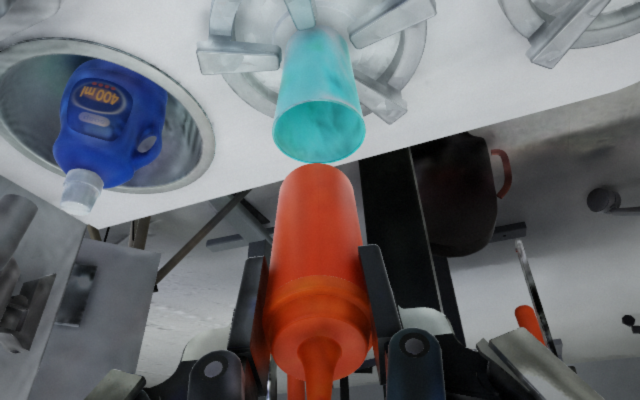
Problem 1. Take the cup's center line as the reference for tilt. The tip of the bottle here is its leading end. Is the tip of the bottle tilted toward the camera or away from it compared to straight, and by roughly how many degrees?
Away from the camera, 26°
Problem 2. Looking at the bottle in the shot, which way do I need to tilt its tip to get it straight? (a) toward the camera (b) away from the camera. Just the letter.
a
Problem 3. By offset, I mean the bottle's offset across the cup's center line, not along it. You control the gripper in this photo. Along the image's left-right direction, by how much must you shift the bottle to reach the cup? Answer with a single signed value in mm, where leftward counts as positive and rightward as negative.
-2 mm
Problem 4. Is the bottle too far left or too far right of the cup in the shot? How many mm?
Left, 2 mm
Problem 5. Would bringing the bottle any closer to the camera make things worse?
No
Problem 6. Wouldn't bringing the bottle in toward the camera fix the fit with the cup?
Yes
